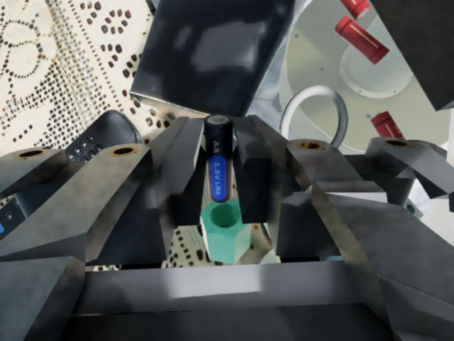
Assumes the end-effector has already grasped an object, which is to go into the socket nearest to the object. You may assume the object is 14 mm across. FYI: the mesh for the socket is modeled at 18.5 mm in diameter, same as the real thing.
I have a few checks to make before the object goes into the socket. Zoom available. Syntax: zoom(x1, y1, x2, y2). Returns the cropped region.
zoom(130, 110, 290, 270)
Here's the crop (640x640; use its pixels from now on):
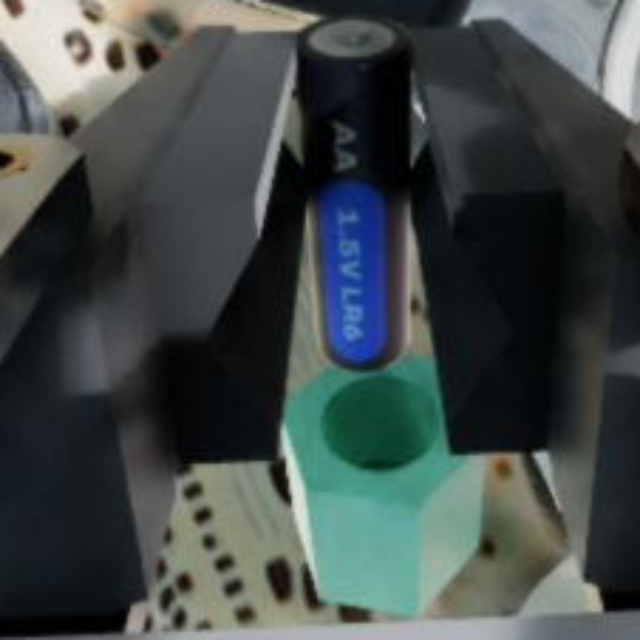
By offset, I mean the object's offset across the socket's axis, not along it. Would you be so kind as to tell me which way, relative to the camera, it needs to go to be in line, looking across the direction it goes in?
Toward the camera
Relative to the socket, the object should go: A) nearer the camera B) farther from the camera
A
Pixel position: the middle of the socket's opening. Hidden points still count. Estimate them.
[380, 420]
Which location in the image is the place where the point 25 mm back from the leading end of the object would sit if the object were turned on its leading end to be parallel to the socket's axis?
[355, 207]
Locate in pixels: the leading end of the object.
[363, 341]
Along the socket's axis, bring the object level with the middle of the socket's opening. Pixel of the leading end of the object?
[366, 393]
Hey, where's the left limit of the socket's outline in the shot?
[320, 424]
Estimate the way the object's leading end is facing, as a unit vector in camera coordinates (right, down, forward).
[0.01, 0.79, 0.61]
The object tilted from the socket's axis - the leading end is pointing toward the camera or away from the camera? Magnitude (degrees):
1 degree toward
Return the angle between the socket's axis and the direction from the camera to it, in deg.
40
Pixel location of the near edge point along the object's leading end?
[364, 375]
